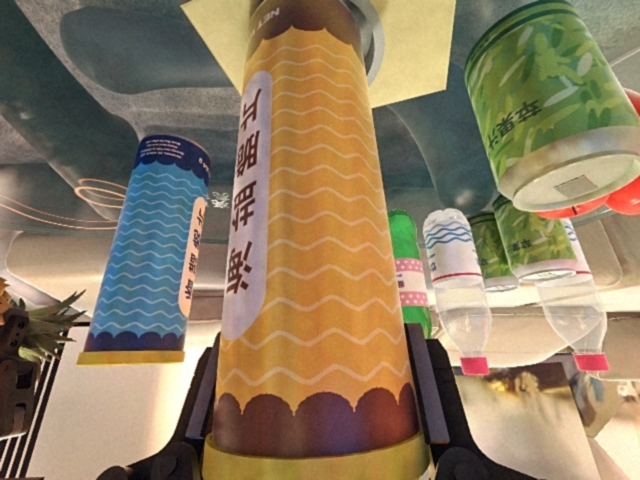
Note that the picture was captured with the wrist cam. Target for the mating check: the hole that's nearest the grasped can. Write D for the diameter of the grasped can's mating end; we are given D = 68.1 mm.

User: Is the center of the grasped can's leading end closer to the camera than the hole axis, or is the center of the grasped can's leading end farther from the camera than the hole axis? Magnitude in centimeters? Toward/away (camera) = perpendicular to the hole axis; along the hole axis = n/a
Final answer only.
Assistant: 0.51 cm closer
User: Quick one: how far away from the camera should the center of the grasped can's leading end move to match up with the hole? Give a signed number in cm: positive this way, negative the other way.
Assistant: 0.51
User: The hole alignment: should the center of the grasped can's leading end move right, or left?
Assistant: right
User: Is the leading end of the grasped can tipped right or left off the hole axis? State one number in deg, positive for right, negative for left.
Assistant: -1.1
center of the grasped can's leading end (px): (304, 52)
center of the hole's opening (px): (317, 58)
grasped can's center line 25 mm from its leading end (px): (305, 81)
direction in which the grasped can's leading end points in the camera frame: [-0.04, -0.92, 0.39]
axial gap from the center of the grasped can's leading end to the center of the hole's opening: 0.23 cm
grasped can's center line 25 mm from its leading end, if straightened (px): (304, 82)
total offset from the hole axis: 0.92 cm
